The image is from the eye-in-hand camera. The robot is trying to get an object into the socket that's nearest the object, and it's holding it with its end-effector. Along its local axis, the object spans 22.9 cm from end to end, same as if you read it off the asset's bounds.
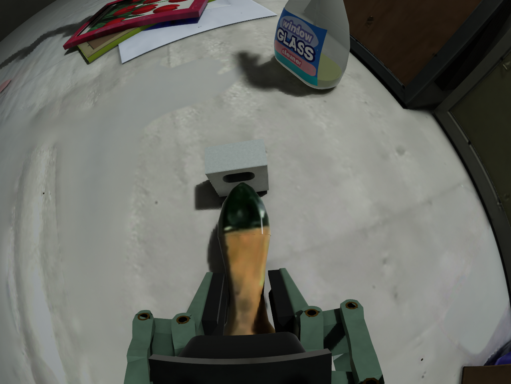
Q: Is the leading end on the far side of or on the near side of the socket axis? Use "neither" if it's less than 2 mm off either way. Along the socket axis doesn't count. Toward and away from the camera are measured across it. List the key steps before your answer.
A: Leading end at [242, 183], socket at [238, 177]
Gap along the axis ≈ 7.4 mm
Pushed straight in, it lands at [241, 174]
Its miss has a component of 2.3 px to the near side
Scale that way ≈ 0.58 px/mm
Offset = 2.3 / 0.58 = 4.0 mm
Answer: Near side
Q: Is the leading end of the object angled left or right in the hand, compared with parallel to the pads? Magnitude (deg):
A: 1° right
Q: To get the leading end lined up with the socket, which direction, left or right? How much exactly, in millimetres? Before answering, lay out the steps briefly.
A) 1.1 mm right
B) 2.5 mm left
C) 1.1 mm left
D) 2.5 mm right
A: Leading end at [242, 183], socket at [238, 177]
Gap along the axis ≈ 7.4 mm
Pushed straight in, it lands at [241, 174]
Its miss has a component of 3.2 px right
Scale that way ≈ 1.28 px/mm
Offset = 3.2 / 1.28 = 2.5 mm
Answer: B
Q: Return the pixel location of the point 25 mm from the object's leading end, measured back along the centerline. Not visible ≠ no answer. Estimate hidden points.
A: [243, 215]
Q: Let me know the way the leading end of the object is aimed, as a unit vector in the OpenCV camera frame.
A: [-0.05, -0.92, 0.39]
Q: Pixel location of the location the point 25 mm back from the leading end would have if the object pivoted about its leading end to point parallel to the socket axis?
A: [245, 214]
